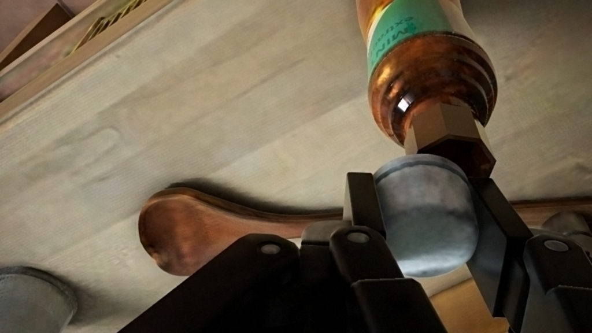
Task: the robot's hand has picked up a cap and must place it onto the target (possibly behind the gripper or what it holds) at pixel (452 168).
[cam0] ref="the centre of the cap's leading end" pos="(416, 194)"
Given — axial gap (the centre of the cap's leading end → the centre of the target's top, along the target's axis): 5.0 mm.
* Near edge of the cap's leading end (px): (406, 154)
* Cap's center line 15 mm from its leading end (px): (423, 231)
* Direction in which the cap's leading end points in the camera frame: [0.04, -0.62, 0.78]
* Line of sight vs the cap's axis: 42°
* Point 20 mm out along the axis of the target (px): (465, 215)
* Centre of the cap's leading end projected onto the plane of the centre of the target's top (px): (414, 183)
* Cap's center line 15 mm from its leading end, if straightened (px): (422, 230)
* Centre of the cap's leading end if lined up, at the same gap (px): (455, 179)

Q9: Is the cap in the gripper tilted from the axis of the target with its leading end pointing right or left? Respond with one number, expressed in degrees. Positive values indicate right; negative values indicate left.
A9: 0

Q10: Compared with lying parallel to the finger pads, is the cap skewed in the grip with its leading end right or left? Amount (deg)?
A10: 0°

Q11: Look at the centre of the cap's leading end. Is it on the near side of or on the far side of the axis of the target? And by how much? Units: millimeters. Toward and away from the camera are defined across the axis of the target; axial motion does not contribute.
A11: 2.3 mm to the far side
